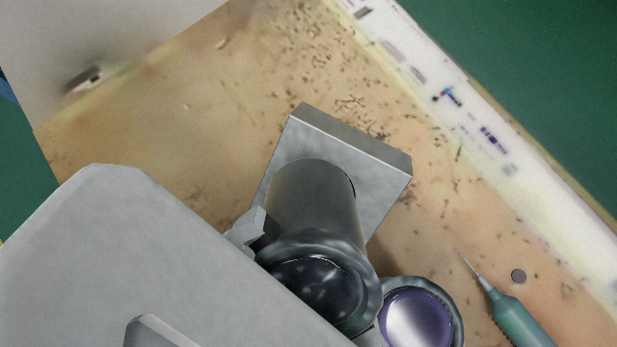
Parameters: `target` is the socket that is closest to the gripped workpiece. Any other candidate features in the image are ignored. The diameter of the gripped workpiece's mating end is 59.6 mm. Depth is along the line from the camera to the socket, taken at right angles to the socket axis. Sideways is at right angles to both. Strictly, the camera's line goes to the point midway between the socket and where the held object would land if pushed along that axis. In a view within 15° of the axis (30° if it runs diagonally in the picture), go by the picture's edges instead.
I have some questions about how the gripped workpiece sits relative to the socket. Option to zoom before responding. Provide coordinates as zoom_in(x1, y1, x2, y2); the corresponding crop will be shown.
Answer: zoom_in(150, 27, 470, 347)
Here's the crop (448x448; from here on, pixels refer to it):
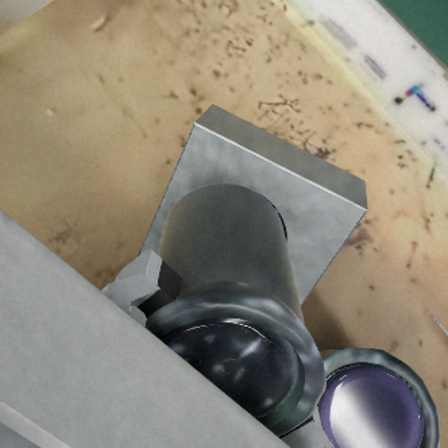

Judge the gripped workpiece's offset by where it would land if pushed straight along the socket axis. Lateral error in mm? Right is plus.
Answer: -3.8 mm

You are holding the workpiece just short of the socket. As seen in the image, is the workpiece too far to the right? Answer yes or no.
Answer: No

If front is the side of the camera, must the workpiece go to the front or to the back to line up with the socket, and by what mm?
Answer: To the back, 8.9 mm.

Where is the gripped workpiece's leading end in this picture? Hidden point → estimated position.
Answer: x=223, y=234

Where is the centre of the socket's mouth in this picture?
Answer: x=231, y=235

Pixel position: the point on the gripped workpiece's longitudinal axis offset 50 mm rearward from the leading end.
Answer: x=222, y=296

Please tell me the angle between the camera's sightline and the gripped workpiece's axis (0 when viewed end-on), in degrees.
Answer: 30°

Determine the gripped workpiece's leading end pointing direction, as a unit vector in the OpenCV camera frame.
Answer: [0.01, -0.45, 0.90]

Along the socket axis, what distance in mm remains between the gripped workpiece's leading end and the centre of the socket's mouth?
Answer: 17.0 mm

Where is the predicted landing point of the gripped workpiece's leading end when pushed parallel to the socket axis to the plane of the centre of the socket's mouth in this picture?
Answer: x=230, y=219
